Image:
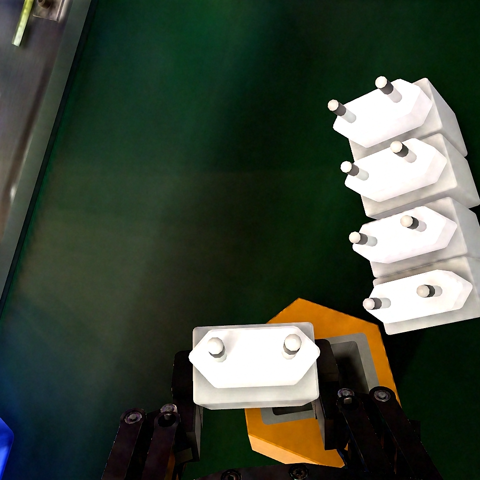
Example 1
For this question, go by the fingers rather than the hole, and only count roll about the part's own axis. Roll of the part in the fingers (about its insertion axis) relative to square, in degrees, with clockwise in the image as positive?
3°

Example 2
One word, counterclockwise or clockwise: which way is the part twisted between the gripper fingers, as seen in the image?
clockwise

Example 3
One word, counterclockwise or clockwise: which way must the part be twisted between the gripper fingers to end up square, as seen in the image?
counterclockwise

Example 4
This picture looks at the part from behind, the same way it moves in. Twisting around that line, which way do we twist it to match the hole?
Counterclockwise.

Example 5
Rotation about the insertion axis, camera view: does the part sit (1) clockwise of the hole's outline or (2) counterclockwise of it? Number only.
1

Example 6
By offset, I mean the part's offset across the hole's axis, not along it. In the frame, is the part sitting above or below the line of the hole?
Below

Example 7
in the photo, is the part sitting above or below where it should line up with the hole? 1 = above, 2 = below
2

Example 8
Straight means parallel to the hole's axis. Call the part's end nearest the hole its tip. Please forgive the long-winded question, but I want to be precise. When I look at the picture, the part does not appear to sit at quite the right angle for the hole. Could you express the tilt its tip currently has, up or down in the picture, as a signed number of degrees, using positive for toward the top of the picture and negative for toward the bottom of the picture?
+8°

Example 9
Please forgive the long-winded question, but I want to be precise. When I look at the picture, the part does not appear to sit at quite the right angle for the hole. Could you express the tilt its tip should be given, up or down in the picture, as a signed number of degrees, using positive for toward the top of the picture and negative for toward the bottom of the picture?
-8°

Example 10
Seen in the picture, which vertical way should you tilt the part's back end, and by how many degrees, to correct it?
Up, 8°

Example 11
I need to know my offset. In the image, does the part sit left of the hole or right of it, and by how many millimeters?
Left of it, 24.0 mm

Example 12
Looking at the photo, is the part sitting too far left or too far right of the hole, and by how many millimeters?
Too far left, 24.0 mm
